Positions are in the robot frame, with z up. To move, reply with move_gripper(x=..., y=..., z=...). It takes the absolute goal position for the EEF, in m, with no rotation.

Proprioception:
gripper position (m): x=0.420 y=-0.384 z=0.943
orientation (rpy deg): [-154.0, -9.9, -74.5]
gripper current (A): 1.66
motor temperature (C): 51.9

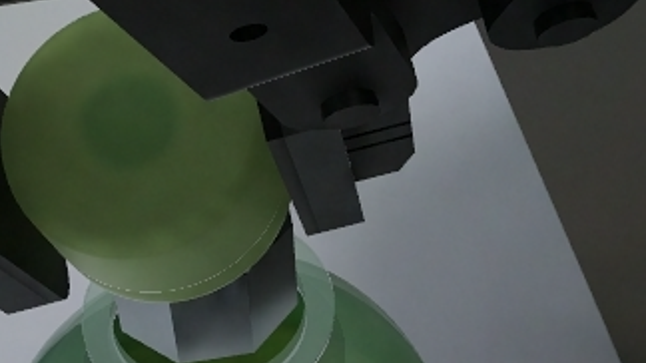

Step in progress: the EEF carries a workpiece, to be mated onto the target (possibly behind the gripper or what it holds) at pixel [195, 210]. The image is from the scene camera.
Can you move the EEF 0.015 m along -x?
move_gripper(x=0.405, y=-0.384, z=0.943)
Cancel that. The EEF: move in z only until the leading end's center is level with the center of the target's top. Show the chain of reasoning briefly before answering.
Now at x=0.420 y=-0.384 z=0.943
Move by x=0.000 y=0.000 z=-0.008
x: 0.420 + 0.000 = 0.420
y: -0.384 + 0.000 = -0.384
z: 0.943 - 0.008 = 0.935
Answer: move_gripper(x=0.420, y=-0.384, z=0.935)
